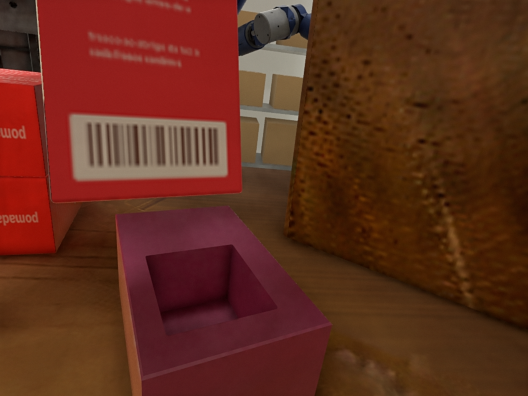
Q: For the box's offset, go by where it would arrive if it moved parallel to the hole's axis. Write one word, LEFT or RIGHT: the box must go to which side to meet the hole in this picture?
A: RIGHT
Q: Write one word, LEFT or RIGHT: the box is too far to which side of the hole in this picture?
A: LEFT
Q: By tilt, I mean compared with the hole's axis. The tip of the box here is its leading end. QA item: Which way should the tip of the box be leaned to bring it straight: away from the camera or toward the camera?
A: The tip should be leaned 18.4° away from the camera.
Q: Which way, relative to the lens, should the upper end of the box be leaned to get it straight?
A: Toward the lens
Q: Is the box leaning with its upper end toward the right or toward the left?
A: Its upper end is leaning toward the left.
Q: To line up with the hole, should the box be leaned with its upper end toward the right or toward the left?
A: Its upper end should be leaned toward the right.
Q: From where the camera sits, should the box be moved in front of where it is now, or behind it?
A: behind
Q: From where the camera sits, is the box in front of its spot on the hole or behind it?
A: in front
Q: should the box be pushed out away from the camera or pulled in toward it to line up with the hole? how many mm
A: pushed out away from the camera, 16.9 mm
